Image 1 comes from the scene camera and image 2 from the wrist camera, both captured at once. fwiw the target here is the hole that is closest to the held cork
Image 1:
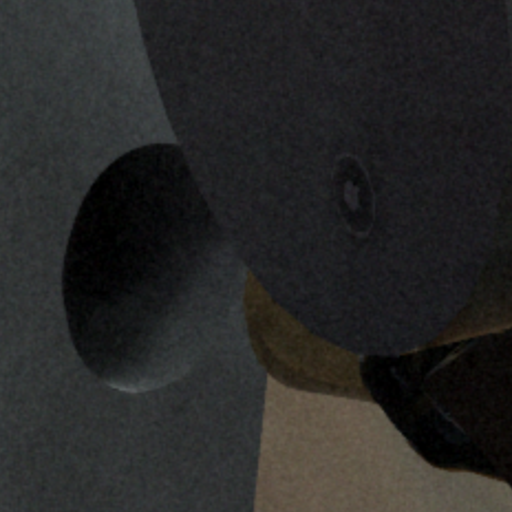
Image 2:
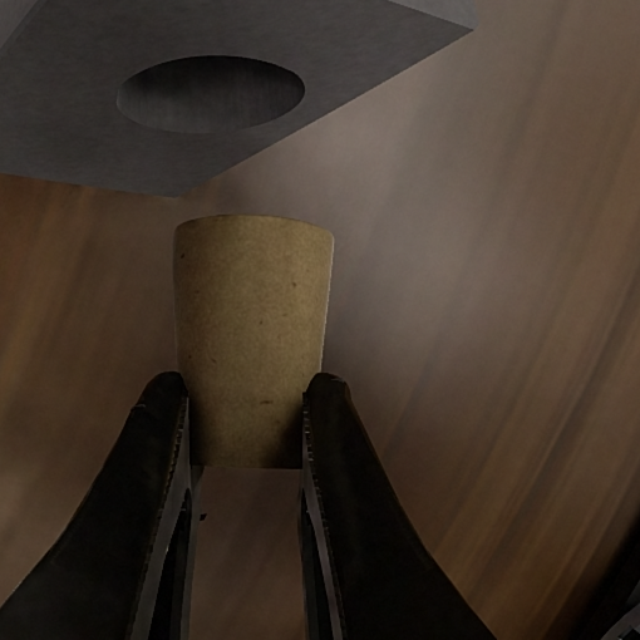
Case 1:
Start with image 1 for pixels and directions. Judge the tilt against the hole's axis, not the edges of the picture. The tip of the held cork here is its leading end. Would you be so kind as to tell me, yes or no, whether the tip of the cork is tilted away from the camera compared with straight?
Yes
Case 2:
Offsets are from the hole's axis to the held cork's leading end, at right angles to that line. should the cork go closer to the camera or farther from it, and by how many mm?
closer to the camera, 5 mm
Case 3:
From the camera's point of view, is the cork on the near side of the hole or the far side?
The far side.
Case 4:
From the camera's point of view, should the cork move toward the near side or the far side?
Toward the near side.
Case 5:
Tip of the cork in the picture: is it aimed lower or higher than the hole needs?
higher
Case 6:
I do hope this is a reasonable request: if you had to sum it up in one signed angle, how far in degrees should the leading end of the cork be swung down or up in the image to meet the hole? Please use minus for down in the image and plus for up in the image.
-3°
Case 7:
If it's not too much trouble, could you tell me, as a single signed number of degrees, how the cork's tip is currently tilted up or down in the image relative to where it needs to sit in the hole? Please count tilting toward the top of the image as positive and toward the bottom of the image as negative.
+3°
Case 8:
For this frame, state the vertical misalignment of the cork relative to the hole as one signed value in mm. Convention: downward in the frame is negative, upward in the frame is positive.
+1 mm
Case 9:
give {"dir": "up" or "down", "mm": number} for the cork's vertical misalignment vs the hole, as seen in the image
{"dir": "up", "mm": 1}
